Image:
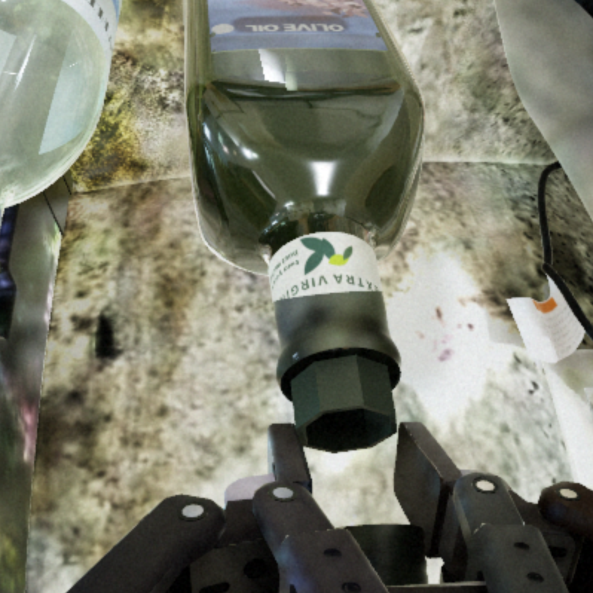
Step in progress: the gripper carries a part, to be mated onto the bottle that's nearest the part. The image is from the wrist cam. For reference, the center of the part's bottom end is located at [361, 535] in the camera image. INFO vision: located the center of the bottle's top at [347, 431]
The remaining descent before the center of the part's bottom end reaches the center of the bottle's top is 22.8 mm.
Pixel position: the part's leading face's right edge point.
[424, 530]
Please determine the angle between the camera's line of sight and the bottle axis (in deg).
64
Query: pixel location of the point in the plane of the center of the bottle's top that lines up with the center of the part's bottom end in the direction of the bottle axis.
[351, 450]
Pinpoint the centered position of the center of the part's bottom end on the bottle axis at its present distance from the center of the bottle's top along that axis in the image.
[358, 520]
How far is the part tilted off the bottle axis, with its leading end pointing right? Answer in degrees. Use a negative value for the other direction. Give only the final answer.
2
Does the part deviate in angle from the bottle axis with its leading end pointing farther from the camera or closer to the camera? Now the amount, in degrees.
8° closer
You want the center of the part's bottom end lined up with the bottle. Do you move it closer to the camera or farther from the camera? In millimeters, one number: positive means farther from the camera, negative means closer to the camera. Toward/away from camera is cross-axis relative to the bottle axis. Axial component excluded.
-12
